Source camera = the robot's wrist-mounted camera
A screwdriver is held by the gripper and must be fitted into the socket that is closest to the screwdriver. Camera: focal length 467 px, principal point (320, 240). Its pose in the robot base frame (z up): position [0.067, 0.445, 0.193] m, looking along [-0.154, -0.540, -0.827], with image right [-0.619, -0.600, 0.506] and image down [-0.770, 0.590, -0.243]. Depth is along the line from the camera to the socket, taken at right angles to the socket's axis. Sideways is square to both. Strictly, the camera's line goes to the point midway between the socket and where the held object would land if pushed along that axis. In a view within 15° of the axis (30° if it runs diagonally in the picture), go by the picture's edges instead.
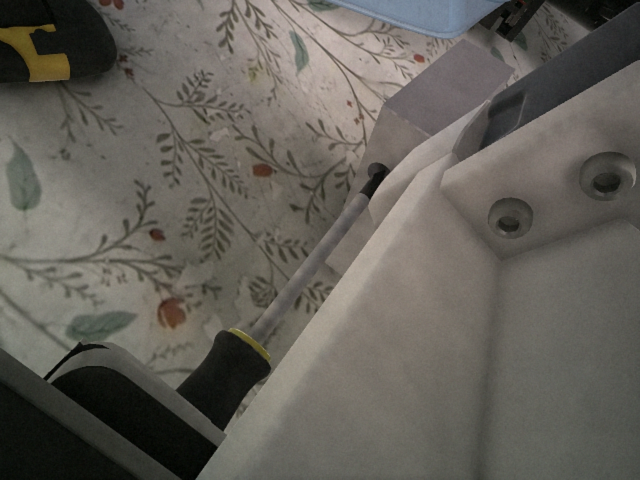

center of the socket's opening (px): (379, 175)
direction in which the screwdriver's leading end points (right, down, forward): [0.56, -0.71, 0.42]
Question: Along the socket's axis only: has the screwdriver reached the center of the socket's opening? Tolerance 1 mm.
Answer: yes
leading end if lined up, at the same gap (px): (378, 176)
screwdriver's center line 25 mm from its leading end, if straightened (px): (344, 209)
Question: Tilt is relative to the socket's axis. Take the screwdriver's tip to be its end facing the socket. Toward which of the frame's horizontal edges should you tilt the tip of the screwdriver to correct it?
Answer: Toward the bottom edge
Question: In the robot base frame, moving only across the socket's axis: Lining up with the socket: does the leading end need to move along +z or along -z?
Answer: -z
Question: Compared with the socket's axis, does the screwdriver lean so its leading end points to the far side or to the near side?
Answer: near side
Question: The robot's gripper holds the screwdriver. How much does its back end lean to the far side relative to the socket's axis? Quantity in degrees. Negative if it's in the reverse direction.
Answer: 8
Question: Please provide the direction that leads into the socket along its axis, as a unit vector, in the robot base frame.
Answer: [0.00, -1.00, 0.00]
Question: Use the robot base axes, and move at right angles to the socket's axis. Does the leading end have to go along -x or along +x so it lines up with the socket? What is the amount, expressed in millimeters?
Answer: 0.6 mm -x
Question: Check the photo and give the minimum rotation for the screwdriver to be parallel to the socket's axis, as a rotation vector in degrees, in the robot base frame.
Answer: [6, 0, -8]
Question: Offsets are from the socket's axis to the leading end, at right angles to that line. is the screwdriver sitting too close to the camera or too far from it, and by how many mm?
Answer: too close to the camera, 4.1 mm
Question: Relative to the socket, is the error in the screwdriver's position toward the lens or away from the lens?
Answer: Toward the lens
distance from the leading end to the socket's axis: 4.1 mm
